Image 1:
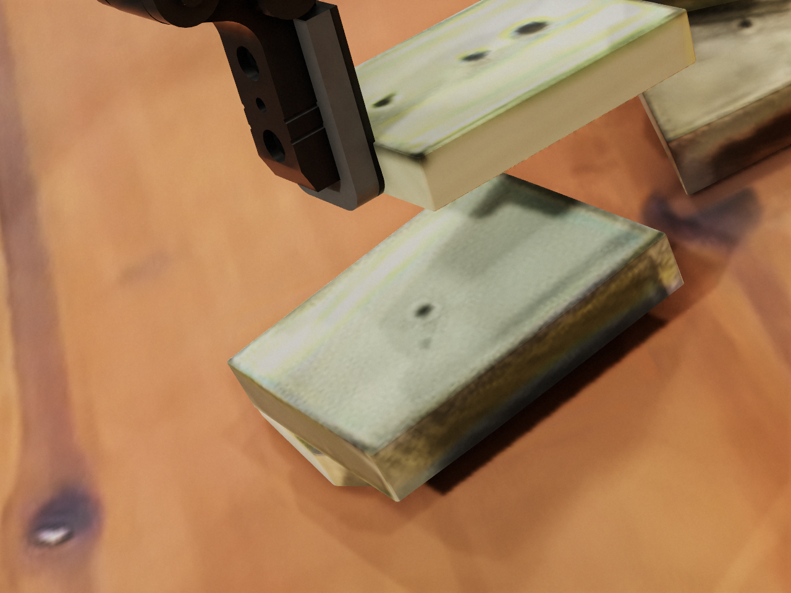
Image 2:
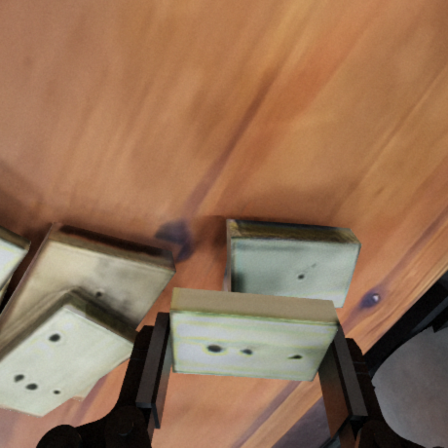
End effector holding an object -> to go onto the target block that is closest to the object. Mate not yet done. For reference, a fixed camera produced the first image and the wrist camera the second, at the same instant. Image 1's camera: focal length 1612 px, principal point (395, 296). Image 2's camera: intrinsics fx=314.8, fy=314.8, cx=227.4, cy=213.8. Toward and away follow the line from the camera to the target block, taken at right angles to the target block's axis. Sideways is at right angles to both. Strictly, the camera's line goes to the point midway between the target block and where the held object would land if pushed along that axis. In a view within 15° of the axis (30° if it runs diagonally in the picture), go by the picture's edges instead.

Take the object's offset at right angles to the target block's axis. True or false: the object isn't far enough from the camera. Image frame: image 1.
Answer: False
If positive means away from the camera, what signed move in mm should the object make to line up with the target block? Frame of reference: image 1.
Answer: -19.4 mm
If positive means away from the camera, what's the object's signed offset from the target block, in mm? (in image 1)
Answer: +19.4 mm
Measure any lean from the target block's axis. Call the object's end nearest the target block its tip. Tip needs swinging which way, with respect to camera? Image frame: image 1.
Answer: Away from the camera.
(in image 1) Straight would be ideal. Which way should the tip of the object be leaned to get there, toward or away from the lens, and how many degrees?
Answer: Away from the lens, 12°
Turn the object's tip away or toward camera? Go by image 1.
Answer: away
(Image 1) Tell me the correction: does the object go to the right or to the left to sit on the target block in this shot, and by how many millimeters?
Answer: To the left, 23.8 millimeters
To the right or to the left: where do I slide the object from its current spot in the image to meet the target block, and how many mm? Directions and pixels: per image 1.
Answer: To the left, 23.8 mm
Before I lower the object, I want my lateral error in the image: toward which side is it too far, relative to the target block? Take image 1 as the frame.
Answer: The right.
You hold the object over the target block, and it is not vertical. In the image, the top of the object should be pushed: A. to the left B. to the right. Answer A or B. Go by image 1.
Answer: A
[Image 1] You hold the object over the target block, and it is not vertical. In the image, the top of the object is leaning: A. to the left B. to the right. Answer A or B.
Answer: B
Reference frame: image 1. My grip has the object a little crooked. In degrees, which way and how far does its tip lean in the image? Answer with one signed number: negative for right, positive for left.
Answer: 8°
